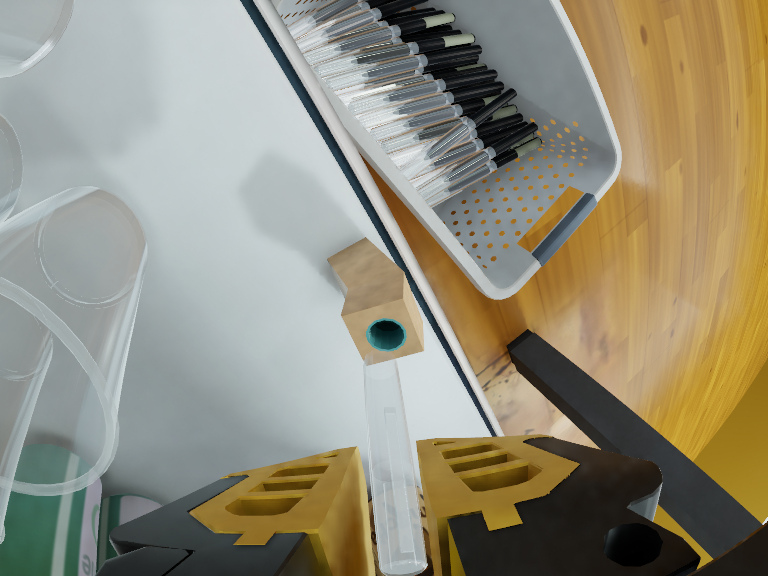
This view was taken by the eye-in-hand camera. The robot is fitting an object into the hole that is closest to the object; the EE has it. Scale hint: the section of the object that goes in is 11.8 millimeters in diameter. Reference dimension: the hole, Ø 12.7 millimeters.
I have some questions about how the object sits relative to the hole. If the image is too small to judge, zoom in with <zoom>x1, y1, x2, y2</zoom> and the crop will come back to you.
<zoom>290, 260, 490, 460</zoom>
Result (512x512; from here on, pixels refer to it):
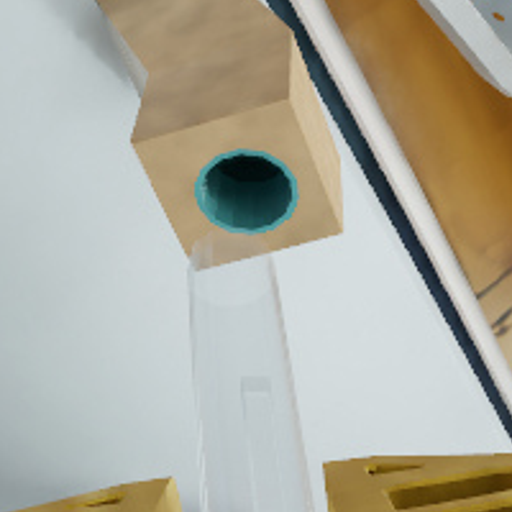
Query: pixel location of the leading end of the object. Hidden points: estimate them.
[229, 258]
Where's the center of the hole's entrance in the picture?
[246, 193]
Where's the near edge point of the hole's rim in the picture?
[250, 154]
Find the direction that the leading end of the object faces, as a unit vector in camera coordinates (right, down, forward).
[-0.08, -0.48, 0.87]
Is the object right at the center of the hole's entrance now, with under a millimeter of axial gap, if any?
no
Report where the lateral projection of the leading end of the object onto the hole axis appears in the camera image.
[243, 235]
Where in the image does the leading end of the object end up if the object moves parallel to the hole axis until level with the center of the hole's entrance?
[234, 215]
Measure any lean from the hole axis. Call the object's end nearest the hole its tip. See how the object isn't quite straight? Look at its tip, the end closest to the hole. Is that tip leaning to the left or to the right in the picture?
Left
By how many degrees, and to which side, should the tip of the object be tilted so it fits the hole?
8° to the right
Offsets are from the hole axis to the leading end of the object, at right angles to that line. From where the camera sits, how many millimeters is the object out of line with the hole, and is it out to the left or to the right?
1.4 mm, to the left
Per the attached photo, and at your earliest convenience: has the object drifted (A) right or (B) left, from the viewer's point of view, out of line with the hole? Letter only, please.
B
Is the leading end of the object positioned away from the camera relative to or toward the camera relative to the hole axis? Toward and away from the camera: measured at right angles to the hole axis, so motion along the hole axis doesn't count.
away
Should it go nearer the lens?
Yes
